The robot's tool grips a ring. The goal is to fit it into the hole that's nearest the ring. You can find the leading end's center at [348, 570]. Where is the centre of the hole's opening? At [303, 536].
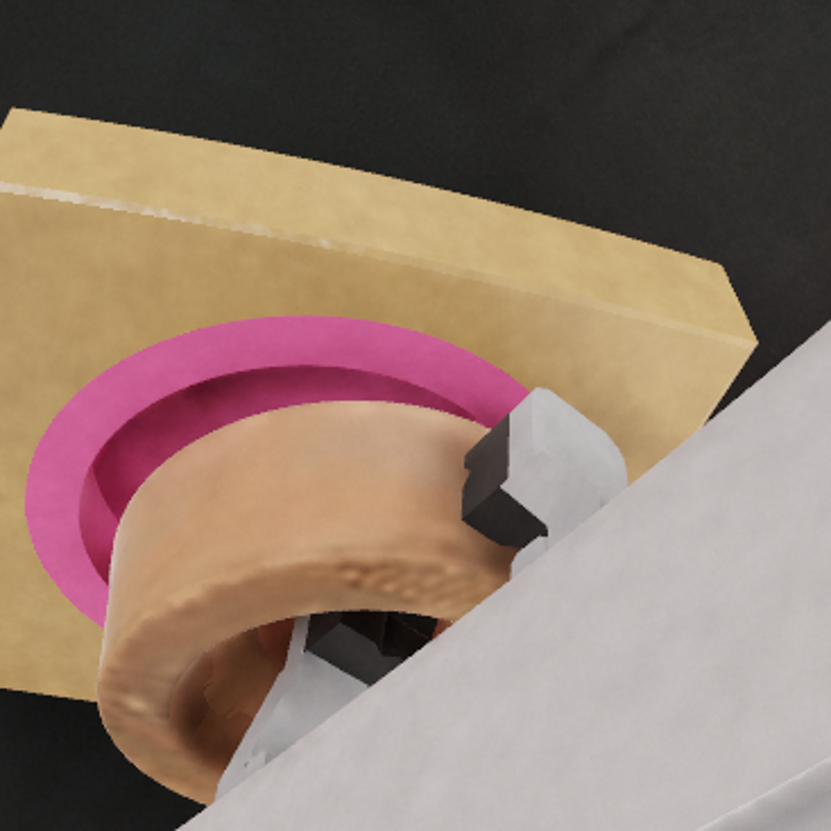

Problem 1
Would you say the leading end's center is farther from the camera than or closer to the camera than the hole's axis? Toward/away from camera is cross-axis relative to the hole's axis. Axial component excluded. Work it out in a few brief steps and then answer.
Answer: Leading end at [348, 570], hole at [303, 536]
Gap along the axis ≈ 16.7 mm
Pushed straight in, it lands at [345, 497]
Its miss has a component of 38.1 px closer to the camera
Scale that way ≈ 3.53 px/mm
Offset = 38.1 / 3.53 = 10.8 mm
Answer: closer
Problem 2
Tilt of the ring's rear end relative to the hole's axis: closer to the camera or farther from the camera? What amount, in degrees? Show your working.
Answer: Leading end at [348, 570]
10 mm back along its center line: [349, 617]
If it were straight, that would be at [349, 618]
The difference has a component of 0.6 px closer to the camera
At about 3.5 px/mm, that's 0.6 / 3.5 = 0.2 mm
Its rear end leans asin(0.2 / 10) = 1° that way, so its leading end points farther from the camera
Answer: 1° closer
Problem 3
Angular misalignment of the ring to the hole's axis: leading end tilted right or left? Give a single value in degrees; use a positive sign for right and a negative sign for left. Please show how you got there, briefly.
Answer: Leading end at [348, 570]
10 mm back along its center line: [349, 617]
If it were straight, that would be at [349, 618]
The difference has a component of 0.2 px right
At about 6.06 px/mm, that's 0.2 / 6.06 = 0.0 mm
Its rear end leans asin(0.0 / 10) = 0° that way
Answer: 0
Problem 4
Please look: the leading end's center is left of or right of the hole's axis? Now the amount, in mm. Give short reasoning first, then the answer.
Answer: Leading end at [348, 570], hole at [303, 536]
Gap along the axis ≈ 16.7 mm
Pushed straight in, it lands at [345, 497]
Its miss has a component of 42.2 px right
Scale that way ≈ 5.41 px/mm
Offset = 42.2 / 5.41 = 7.8 mm
Answer: 7.8 mm right
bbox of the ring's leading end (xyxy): [114, 397, 579, 694]
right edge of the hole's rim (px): [527, 532]
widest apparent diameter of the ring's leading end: 465 px
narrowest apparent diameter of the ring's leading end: 298 px
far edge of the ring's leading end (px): [346, 694]
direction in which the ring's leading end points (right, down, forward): [-0.02, -0.75, 0.66]
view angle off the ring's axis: 51°
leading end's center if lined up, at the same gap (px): [304, 608]
